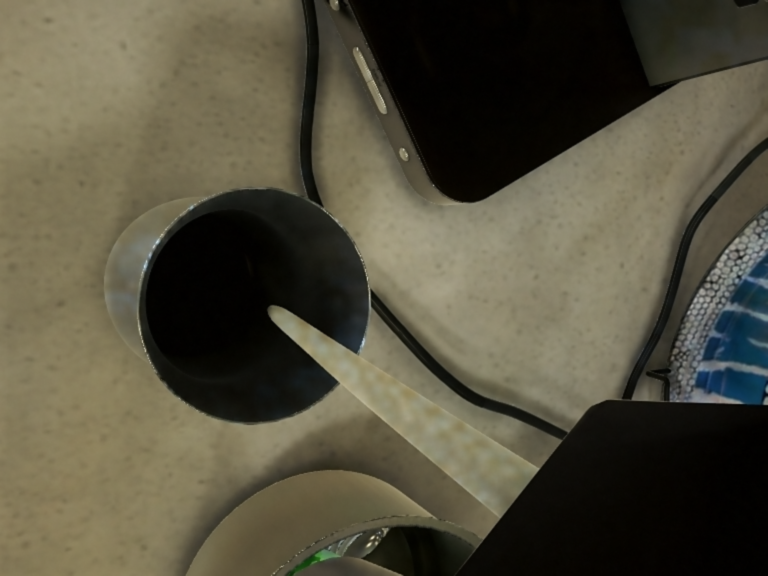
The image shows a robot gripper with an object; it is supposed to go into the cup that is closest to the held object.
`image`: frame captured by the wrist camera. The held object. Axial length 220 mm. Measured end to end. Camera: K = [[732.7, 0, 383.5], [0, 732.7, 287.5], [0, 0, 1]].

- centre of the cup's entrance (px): (261, 306)

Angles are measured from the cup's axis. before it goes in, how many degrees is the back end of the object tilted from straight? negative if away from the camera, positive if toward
+6.3°

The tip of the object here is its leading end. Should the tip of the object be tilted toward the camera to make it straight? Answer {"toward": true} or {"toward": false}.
{"toward": true}
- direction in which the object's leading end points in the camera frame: [-0.30, -0.08, 0.95]
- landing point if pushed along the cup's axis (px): (261, 306)
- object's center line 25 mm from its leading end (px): (284, 318)
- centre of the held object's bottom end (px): (271, 309)
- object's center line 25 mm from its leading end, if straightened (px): (294, 316)

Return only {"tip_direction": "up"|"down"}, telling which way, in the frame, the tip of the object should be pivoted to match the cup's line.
{"tip_direction": "down"}

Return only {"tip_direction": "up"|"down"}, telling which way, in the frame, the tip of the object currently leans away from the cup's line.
{"tip_direction": "up"}
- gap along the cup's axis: 12.2 mm

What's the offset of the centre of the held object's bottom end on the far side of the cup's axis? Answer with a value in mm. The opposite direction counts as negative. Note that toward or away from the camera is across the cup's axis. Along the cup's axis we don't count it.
-0.2
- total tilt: 7.2°
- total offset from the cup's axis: 0.2 mm
